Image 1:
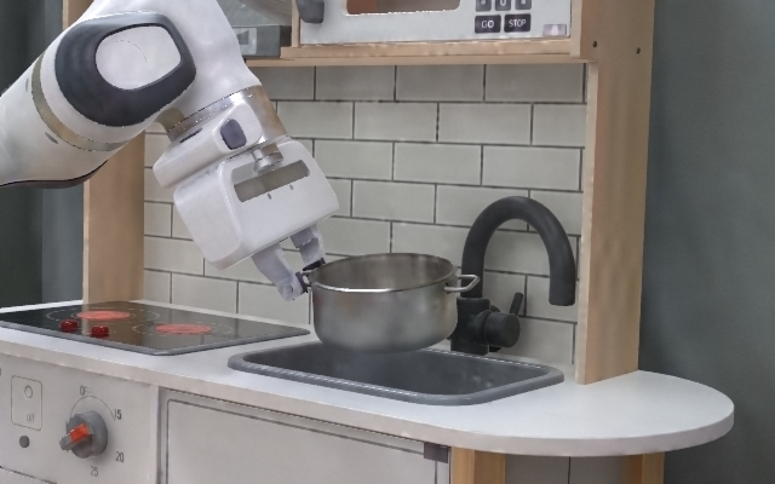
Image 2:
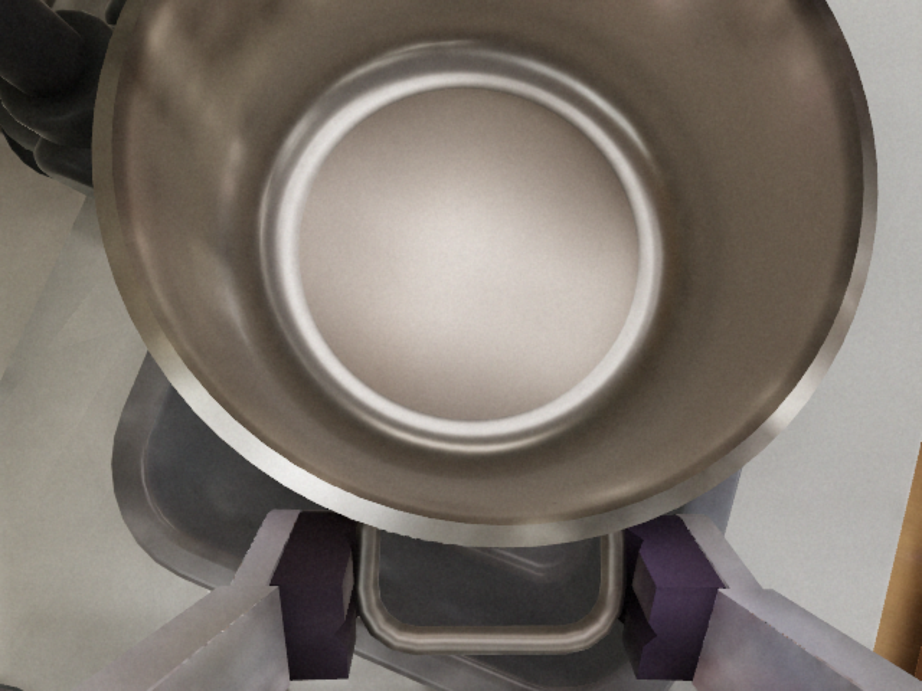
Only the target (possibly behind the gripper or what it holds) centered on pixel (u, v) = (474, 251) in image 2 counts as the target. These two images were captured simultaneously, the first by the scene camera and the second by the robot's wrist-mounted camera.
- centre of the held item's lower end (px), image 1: [386, 336]
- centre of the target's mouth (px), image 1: [395, 364]
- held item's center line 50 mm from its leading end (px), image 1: [382, 277]
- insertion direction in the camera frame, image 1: [-0.03, 1.00, 0.08]
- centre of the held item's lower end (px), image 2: [472, 248]
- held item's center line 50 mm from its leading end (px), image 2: [503, 154]
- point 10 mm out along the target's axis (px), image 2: [472, 239]
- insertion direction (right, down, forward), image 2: [0.10, 0.16, 0.98]
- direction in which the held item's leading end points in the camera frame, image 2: [-0.08, 0.11, 0.99]
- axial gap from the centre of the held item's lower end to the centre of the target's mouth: 22.9 mm
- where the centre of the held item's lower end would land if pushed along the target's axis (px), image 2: [477, 274]
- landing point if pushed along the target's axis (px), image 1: [385, 363]
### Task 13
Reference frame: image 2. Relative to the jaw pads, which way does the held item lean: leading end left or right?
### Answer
left
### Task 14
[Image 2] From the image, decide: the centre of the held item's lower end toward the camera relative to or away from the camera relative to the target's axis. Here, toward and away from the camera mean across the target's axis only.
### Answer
toward
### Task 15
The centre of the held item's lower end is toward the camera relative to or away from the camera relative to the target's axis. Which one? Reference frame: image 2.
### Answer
toward
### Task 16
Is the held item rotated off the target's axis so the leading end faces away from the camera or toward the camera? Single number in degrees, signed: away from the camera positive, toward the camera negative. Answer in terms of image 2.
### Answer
+4
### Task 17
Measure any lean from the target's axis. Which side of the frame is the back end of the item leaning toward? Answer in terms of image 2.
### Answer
Right
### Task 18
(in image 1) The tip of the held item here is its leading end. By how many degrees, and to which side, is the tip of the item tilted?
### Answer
5° to the right
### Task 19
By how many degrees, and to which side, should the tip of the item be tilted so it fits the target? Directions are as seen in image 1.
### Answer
5° to the left
